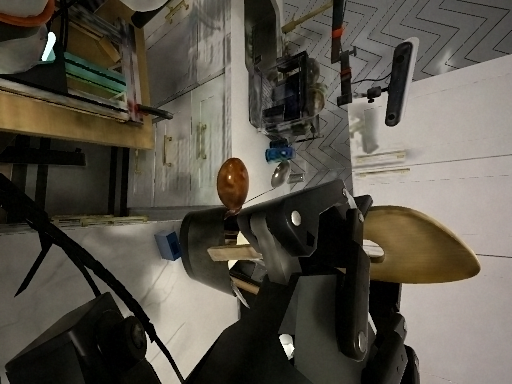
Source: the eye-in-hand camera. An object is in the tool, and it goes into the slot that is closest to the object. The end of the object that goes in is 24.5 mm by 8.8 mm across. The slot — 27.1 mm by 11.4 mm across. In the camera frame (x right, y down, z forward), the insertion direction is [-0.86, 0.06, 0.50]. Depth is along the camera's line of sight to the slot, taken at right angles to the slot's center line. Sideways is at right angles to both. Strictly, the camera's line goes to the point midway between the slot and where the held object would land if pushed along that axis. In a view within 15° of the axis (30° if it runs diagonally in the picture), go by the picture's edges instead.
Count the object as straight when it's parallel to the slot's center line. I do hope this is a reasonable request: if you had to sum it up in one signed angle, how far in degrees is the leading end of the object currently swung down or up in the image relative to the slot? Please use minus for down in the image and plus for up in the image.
-6°
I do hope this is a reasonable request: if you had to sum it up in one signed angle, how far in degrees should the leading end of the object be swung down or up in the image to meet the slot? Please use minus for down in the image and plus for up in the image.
+6°
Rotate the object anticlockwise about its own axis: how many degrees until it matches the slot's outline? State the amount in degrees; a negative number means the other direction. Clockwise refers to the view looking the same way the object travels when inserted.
-4
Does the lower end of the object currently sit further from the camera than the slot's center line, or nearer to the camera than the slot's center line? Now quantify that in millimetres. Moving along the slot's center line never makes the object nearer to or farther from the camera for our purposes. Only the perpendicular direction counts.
Hard to tell from this view: probably between 7.0 mm nearer and 4.0 mm further. I'd look again from closer, or from another side.
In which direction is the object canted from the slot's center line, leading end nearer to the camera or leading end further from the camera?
Further
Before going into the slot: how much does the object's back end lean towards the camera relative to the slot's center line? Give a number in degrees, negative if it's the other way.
+22
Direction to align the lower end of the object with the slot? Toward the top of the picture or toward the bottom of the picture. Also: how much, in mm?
0.2 mm up
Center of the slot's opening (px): [175, 247]
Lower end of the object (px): [211, 253]
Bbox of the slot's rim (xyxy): [170, 240, 179, 255]
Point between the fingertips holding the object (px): [372, 232]
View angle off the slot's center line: 37°
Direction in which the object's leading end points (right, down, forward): [-0.64, 0.29, 0.71]
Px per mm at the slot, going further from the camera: 0.4
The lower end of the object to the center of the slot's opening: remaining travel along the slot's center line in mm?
Hard to tell from this far: probably 70 to 113 mm. A closer look would settle it.
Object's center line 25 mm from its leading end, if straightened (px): [222, 255]
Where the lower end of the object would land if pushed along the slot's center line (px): [175, 247]
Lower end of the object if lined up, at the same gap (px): [211, 253]
